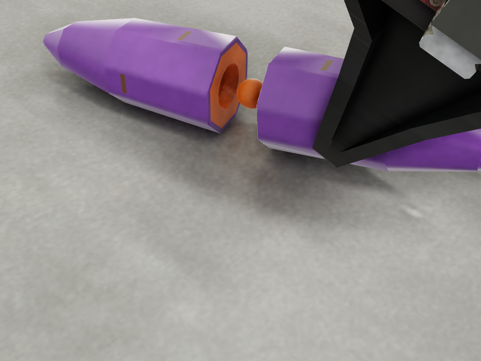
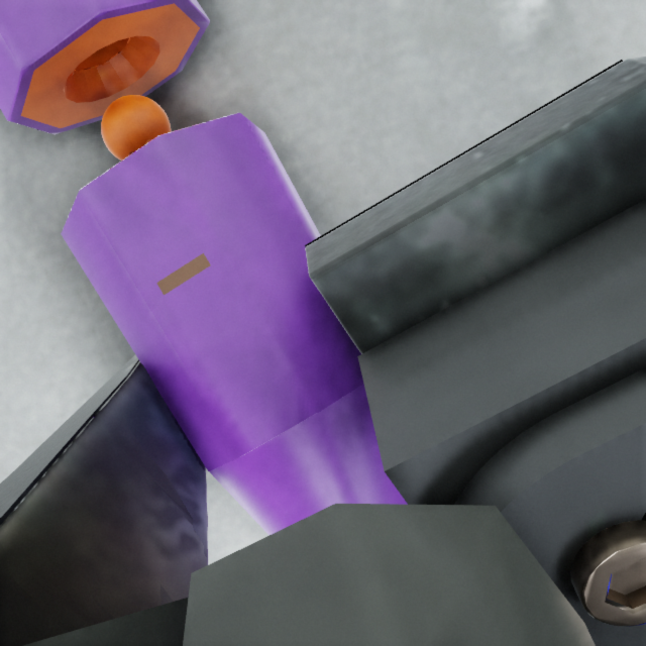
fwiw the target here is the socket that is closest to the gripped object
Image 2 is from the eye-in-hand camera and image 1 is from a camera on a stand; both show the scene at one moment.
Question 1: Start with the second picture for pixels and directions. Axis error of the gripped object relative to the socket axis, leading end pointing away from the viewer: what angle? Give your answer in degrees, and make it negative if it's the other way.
4.0
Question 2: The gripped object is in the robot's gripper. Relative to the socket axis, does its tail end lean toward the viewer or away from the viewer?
toward
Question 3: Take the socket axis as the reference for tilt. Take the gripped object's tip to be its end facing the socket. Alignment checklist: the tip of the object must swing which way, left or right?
left
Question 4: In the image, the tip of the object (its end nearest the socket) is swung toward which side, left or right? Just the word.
right
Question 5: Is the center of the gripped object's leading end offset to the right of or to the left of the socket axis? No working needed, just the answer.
left
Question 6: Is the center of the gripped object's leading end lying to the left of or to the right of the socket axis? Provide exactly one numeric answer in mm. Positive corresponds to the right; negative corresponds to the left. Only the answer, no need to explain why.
-1.7
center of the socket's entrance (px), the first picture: [228, 86]
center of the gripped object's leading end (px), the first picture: [238, 91]
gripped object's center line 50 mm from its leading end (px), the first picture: [372, 117]
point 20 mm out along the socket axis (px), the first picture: [278, 99]
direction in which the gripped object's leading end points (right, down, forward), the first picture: [-0.90, -0.24, 0.36]
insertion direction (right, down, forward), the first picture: [-0.91, -0.29, 0.31]
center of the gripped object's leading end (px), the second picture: [119, 101]
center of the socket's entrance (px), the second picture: [112, 69]
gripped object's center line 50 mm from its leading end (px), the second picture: [274, 368]
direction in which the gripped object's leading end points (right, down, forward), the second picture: [-0.50, -0.86, 0.05]
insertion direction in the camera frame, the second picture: [-0.52, -0.85, -0.02]
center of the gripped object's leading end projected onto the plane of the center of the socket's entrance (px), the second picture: [103, 75]
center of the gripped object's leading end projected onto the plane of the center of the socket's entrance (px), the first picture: [226, 88]
